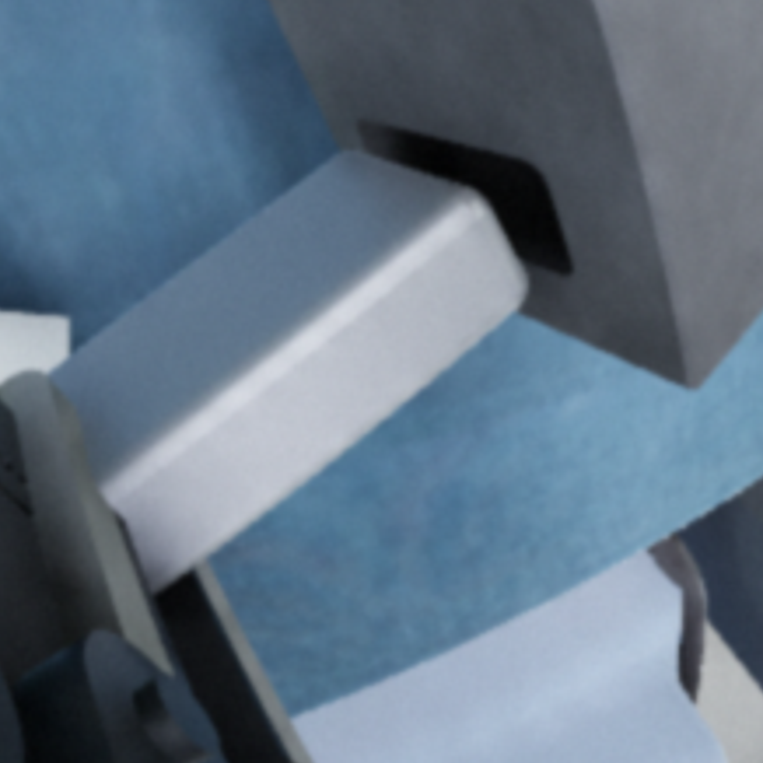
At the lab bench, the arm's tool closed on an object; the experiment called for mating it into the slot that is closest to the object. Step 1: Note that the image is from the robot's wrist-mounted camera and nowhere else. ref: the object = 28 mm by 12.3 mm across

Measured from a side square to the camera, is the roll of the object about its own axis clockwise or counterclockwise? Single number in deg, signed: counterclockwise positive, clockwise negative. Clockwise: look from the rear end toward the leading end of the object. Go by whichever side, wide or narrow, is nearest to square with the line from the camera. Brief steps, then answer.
Across its leading end, its midline runs from (407,159) to (462,255)
Square to the camera, that would run from (397,160) to (474,257)
So it's rolled about 27° clockwise
So: -27
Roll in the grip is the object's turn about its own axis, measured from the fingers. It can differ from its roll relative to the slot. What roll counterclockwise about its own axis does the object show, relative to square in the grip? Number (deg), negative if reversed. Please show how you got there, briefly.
Across its leading end, its midline runs from (407,159) to (462,255)
Square in the fingers, that would run from (411,160) to (458,253)
So it's rolled about 7° counterclockwise
So: +7
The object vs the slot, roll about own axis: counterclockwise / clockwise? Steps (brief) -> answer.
Across its leading end, its midline runs from (407,159) to (462,255)
Matched to the slot, that would run from (411,160) to (458,253)
So it's rolled about 7° counterclockwise
So: Counterclockwise
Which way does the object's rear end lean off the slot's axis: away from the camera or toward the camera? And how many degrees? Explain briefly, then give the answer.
If it were straight, the object would be seen about 65° from end-on
It's seen about 73° from end-on
Its rear end leans 73 - 65 = 8° away from the camera, so its leading end points toward the camera
So: Away, 8°
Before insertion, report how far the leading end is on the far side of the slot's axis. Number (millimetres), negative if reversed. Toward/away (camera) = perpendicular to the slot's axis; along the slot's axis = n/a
-0.1
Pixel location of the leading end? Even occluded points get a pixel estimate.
(436,208)
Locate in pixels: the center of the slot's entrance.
(455,191)
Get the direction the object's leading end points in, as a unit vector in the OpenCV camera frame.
[0.78, -0.59, 0.20]
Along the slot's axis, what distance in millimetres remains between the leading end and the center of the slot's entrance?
2.9 mm
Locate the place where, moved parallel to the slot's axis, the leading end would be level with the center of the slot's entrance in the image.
(456,192)
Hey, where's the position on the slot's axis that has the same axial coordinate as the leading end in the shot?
(434,208)
